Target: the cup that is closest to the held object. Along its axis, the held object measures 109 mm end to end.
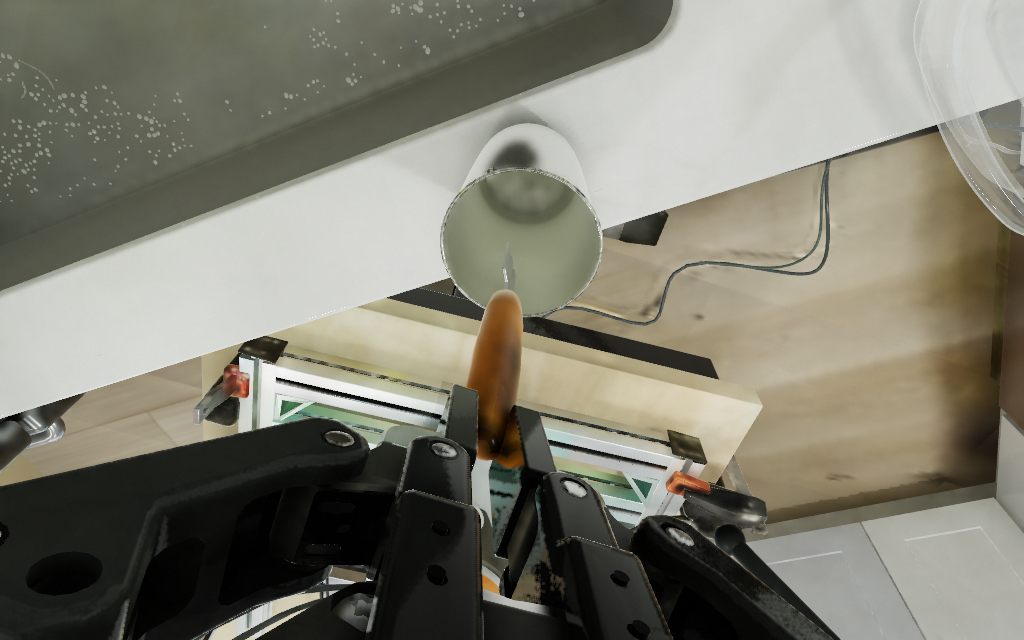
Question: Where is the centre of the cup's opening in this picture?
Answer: [520, 248]
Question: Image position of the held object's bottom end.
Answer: [511, 259]
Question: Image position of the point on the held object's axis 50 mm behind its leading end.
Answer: [501, 322]
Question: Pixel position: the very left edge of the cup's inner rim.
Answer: [443, 239]
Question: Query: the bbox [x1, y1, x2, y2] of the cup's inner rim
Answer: [443, 172, 599, 314]
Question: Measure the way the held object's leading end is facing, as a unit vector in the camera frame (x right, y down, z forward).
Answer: [0.07, -0.51, 0.85]
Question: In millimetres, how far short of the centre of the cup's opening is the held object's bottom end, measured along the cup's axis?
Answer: 1.2 mm
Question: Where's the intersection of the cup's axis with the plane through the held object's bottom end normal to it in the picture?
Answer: [520, 249]
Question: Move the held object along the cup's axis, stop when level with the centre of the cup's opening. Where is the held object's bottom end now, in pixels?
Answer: [511, 257]
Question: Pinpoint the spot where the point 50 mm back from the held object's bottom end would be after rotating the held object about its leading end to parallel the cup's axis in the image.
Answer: [503, 323]
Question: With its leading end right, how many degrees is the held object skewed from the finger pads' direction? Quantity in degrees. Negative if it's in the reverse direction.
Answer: 1
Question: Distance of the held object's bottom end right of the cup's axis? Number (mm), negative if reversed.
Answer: -3.3
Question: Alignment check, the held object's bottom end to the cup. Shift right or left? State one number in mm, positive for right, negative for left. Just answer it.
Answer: 3.3
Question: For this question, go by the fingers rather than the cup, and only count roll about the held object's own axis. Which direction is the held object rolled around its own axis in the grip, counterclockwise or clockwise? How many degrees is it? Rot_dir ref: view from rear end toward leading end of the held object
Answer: counterclockwise, 30°
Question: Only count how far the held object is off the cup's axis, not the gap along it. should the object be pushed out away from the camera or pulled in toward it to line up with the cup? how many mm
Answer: pulled in toward the camera, 4.6 mm
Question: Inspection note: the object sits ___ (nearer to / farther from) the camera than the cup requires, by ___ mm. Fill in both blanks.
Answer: Farther from, 4.6 mm
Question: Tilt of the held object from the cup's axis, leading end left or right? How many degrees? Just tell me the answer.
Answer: right, 1°
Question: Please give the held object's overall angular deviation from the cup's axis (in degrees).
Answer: 1°
